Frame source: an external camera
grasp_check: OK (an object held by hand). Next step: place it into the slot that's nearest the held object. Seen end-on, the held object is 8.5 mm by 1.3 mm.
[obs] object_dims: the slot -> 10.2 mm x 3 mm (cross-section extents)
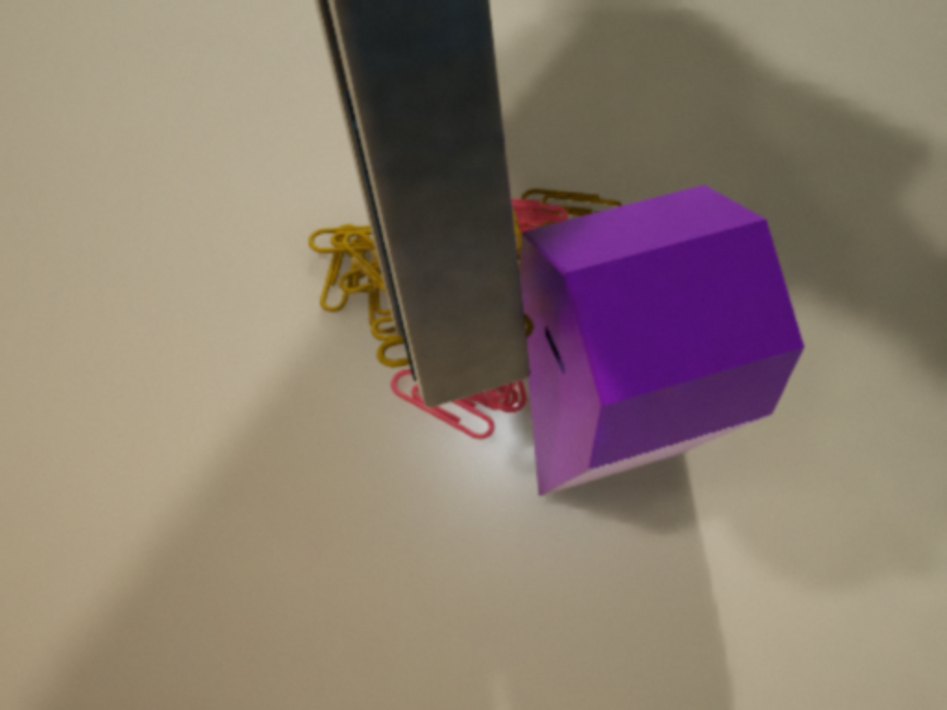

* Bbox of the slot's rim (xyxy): [545, 326, 565, 374]
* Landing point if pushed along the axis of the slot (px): (542,318)
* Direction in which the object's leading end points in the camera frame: [0.95, -0.24, 0.18]

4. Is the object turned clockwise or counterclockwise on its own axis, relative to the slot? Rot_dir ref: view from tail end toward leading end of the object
Counterclockwise

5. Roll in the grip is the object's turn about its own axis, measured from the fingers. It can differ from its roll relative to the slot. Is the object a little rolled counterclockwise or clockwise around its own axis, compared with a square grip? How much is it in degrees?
1.8 degrees clockwise
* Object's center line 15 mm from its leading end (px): (454,340)

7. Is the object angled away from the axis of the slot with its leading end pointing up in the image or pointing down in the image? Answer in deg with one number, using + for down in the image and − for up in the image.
1.2

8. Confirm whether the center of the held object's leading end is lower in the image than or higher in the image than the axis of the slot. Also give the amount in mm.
6 mm higher

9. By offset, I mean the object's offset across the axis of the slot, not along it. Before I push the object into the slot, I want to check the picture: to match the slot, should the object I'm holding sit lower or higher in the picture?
lower
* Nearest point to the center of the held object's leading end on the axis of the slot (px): (545,353)
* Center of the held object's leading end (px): (532,321)

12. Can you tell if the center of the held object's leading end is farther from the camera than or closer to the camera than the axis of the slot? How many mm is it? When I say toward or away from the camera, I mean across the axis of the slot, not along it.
3 mm farther

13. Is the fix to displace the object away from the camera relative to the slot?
No
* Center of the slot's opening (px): (554,350)
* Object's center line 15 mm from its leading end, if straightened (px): (455,342)
